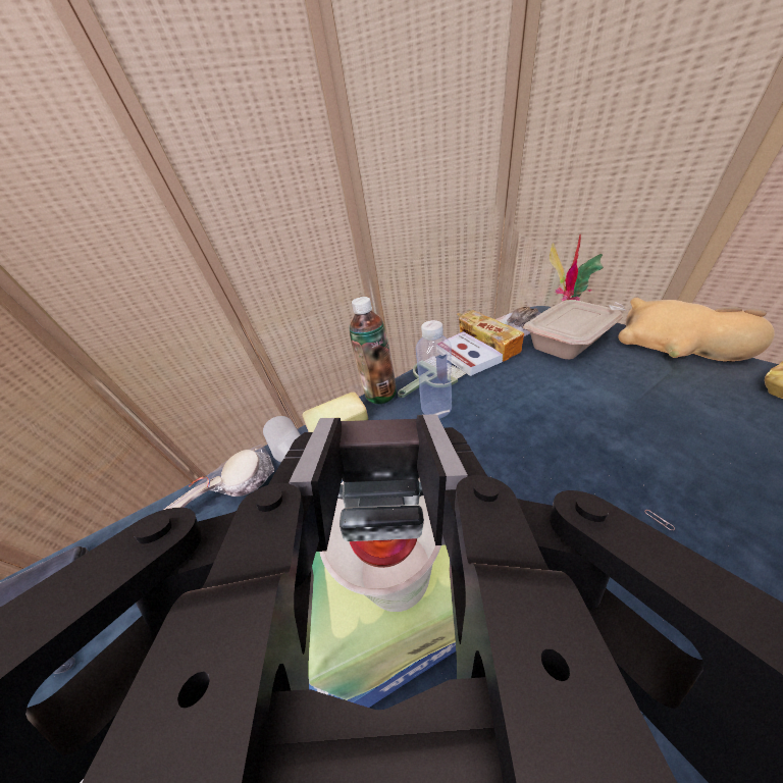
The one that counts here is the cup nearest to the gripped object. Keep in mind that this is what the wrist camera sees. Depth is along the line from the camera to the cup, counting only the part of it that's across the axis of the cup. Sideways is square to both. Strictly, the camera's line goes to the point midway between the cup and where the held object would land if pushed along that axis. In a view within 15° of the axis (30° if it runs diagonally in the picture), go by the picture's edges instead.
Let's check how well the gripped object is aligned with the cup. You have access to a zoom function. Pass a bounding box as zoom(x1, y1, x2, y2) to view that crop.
zoom(290, 390, 610, 710)
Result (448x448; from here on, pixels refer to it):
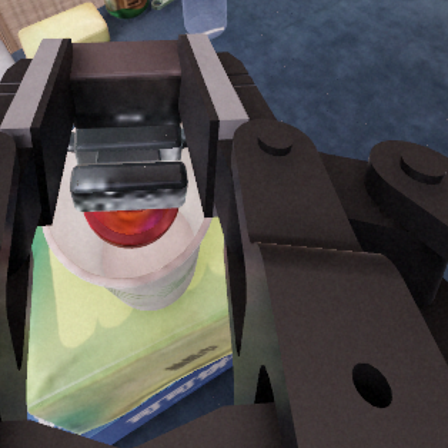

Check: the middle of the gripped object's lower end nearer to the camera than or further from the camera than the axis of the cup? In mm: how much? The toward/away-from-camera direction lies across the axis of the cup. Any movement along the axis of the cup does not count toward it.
nearer, 11.0 mm

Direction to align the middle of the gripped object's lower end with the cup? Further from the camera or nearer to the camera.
further

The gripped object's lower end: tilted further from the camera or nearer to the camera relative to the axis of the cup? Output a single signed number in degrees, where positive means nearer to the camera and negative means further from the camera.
-3.6

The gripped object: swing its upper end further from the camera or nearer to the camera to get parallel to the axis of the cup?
further

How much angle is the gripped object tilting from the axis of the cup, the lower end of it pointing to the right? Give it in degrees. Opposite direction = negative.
-7.5

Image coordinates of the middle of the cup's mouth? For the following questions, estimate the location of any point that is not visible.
[126, 179]

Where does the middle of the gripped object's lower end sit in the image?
[131, 195]

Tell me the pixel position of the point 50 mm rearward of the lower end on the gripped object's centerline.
[128, 120]

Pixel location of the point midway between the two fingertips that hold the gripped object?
[126, 81]

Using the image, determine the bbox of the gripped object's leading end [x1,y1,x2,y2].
[82, 149, 179, 250]

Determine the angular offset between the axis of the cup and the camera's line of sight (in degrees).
27.3 deg

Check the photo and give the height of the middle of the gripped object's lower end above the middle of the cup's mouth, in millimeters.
9.4 mm

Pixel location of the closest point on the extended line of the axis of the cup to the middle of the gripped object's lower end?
[122, 168]

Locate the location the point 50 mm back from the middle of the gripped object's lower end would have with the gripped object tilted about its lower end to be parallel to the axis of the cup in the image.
[103, 120]

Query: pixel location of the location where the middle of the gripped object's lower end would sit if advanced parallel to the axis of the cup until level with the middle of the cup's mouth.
[135, 205]

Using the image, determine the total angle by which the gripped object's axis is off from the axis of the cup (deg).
8.3 deg
